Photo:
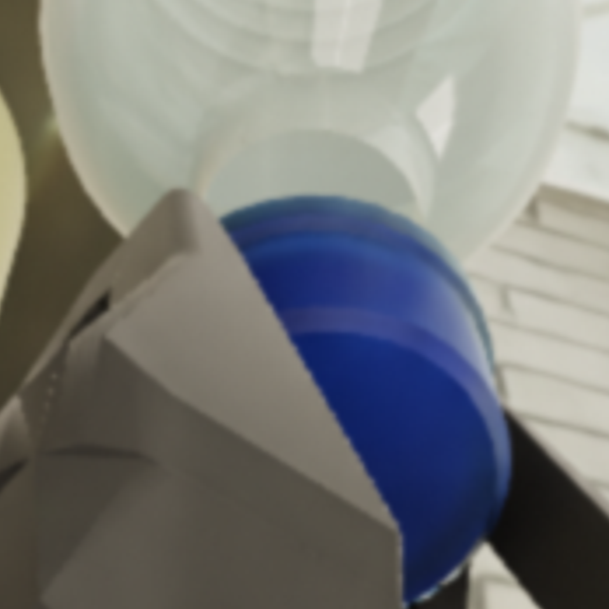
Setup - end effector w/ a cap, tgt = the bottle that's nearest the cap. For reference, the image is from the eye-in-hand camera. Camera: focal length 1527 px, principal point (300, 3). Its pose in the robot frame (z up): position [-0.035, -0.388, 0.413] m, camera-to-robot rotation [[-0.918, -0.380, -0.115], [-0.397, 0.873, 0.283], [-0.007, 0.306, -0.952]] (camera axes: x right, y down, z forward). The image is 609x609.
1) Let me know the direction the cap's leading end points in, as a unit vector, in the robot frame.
[0.06, -0.01, -1.00]

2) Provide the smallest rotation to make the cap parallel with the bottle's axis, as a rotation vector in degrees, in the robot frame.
[0, 4, 0]

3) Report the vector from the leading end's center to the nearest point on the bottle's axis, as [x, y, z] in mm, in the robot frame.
[0.0, -0.2, 0.0]

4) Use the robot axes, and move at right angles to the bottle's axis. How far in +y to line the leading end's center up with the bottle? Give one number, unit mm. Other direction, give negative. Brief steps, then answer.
Move right ≈ 0.1 mm, along [-0.92, -0.40, 0.00]
Move away from the camera ≈ -0.2 mm, along [-0.40, 0.92, 0.00]
y: 0.1 × -0.4 + -0.2 × 0.92 = -0.2 mm
Answer: -0.2

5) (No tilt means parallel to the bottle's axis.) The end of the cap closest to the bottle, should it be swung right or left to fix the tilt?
It should be swung right.

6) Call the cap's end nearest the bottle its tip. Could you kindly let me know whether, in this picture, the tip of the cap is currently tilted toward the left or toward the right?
The tip is tilted toward the left.
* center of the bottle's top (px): (310, 234)
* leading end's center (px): (309, 356)
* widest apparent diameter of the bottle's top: 227 px
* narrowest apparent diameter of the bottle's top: 203 px
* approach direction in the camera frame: [0.01, -0.31, 0.95]
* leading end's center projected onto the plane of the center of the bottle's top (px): (309, 236)
